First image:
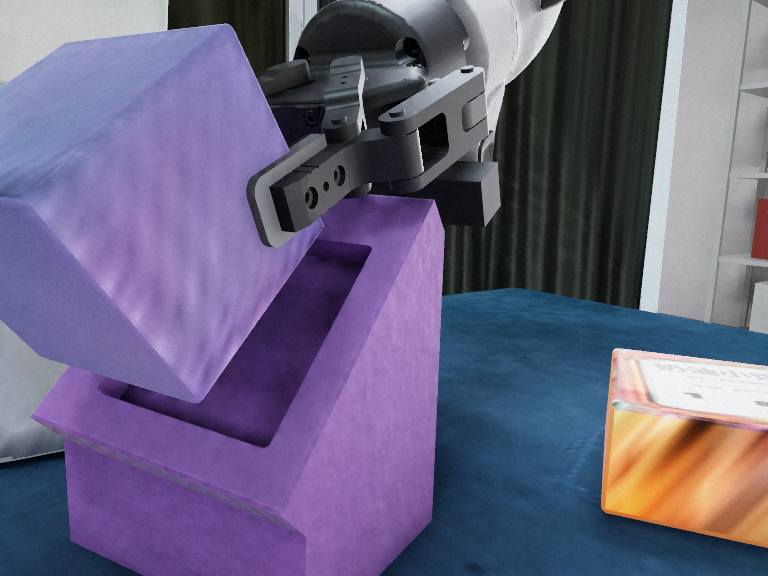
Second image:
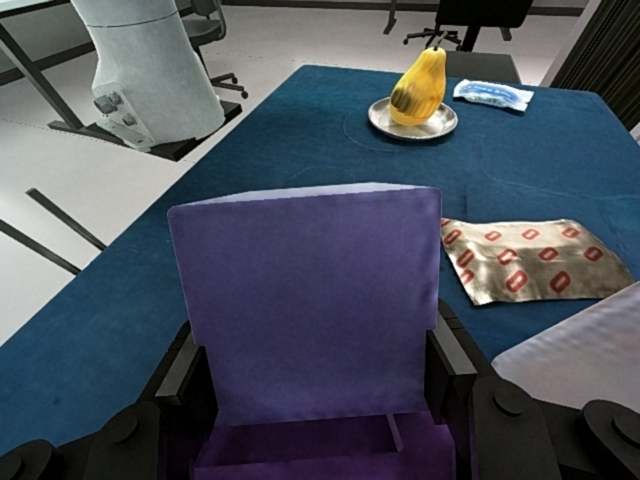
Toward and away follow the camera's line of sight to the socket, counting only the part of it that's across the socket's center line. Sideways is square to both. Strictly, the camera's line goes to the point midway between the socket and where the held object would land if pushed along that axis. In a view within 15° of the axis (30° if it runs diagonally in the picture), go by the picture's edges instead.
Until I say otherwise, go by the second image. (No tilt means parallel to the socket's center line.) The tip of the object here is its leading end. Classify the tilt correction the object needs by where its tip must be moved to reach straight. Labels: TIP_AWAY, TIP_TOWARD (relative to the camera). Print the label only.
TIP_TOWARD
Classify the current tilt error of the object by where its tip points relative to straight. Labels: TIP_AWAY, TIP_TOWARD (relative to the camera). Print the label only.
TIP_AWAY
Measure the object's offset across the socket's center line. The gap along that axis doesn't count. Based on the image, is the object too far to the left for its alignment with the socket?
No
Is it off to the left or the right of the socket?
right
